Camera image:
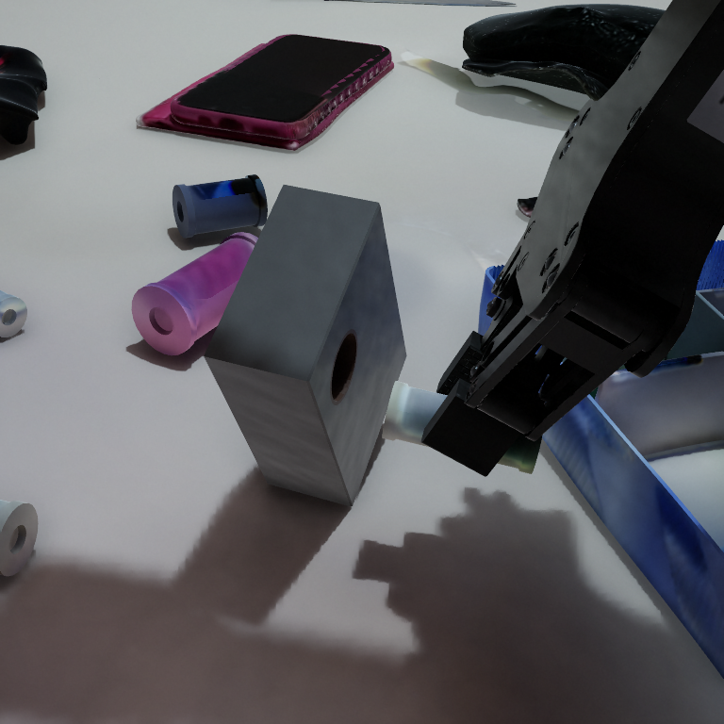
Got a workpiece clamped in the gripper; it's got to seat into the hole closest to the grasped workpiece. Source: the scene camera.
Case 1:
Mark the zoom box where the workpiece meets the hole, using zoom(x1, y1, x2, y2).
zoom(260, 240, 560, 540)
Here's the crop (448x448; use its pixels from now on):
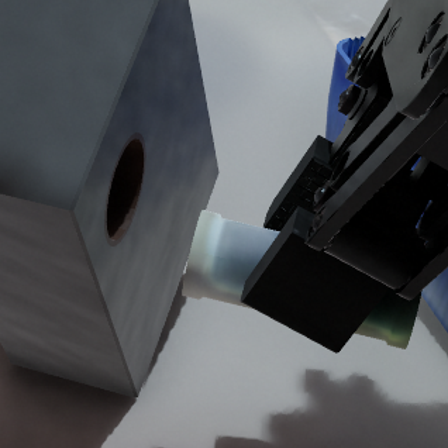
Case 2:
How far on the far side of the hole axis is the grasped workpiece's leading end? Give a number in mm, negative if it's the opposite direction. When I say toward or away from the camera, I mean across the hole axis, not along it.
+8.4
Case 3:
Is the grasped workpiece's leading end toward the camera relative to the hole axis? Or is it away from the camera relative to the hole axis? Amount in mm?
Away, 8.4 mm
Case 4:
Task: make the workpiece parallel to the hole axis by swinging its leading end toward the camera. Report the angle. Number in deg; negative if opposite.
-10
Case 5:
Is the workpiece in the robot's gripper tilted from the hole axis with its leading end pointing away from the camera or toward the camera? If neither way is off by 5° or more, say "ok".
Toward
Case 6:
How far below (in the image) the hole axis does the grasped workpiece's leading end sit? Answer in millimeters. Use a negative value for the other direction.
+7.7
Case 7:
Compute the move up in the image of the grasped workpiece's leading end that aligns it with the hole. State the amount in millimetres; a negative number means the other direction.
+7.7
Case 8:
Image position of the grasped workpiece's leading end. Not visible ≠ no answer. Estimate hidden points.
(192,252)
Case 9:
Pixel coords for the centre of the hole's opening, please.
(125,189)
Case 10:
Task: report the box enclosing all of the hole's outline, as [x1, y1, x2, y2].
[106, 138, 143, 240]
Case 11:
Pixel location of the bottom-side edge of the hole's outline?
(113,240)
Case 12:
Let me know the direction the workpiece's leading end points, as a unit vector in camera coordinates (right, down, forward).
[-0.97, -0.23, 0.10]
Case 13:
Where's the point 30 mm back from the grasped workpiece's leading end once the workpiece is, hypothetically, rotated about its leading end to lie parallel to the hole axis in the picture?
(364,294)
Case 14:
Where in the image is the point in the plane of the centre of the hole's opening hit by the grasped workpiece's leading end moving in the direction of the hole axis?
(128,237)
